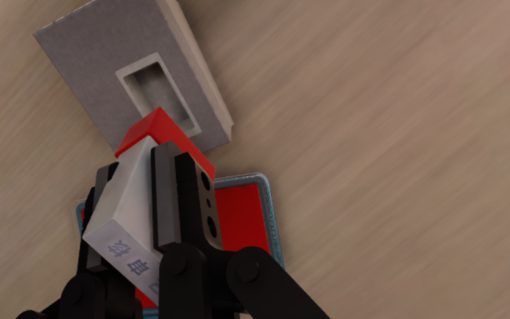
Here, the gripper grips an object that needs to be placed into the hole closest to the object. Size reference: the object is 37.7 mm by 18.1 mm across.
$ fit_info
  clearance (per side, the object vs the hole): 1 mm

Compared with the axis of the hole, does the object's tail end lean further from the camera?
No
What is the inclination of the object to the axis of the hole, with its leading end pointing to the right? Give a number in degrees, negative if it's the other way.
+1.8
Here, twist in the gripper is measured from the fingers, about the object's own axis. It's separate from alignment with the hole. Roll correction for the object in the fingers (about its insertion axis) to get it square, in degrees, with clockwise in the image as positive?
12.5°
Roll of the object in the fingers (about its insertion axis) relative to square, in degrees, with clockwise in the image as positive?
-12.5°
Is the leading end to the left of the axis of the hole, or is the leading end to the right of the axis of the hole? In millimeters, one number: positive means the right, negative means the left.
+12.0
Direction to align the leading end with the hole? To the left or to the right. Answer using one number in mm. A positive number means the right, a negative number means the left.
-12.0
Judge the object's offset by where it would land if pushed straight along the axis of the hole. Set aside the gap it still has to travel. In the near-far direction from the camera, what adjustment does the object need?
Move it nearer the camera.
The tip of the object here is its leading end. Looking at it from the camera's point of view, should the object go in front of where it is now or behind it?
front
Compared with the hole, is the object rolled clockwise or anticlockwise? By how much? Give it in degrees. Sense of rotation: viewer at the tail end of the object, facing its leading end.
Anticlockwise, 12.2 degrees
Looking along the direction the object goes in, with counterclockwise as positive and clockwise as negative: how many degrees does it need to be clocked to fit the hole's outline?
-12.2°
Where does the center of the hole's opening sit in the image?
(159,103)
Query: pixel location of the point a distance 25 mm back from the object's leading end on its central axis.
(162,183)
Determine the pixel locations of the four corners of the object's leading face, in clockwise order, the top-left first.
(128,128), (160,105), (216,169), (184,188)
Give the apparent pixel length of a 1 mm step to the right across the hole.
2.0
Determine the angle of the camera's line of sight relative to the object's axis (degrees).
31.9 degrees
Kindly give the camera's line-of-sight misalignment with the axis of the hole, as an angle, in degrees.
27.6 degrees
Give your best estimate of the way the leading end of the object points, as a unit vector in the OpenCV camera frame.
[0.10, -0.45, 0.89]
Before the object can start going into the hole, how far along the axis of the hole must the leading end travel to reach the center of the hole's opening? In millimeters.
34.1 mm
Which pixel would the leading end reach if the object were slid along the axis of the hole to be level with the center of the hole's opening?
(181,112)
